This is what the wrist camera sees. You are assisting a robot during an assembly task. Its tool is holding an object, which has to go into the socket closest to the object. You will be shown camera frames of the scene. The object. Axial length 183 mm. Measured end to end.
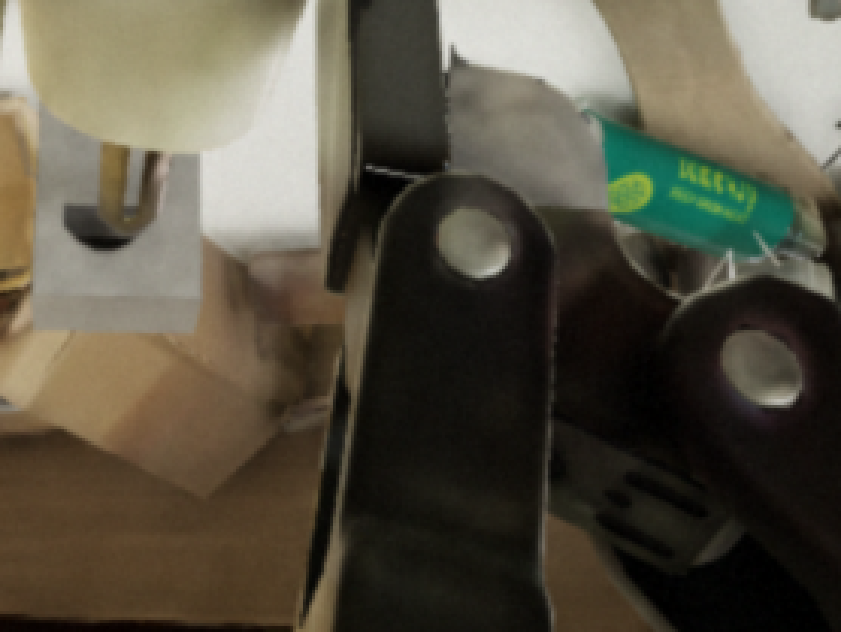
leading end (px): [127, 232]
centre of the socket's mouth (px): [105, 227]
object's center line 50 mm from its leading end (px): [141, 130]
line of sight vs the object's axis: 15°
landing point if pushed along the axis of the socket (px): [126, 249]
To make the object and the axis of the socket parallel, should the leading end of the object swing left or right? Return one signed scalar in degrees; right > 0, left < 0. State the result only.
1
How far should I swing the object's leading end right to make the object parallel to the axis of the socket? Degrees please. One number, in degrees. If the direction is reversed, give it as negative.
1
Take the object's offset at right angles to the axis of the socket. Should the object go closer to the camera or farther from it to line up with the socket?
Farther
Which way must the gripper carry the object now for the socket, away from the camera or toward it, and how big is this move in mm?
Away from the camera, 3.2 mm.
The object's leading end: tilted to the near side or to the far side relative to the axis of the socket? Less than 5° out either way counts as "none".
none
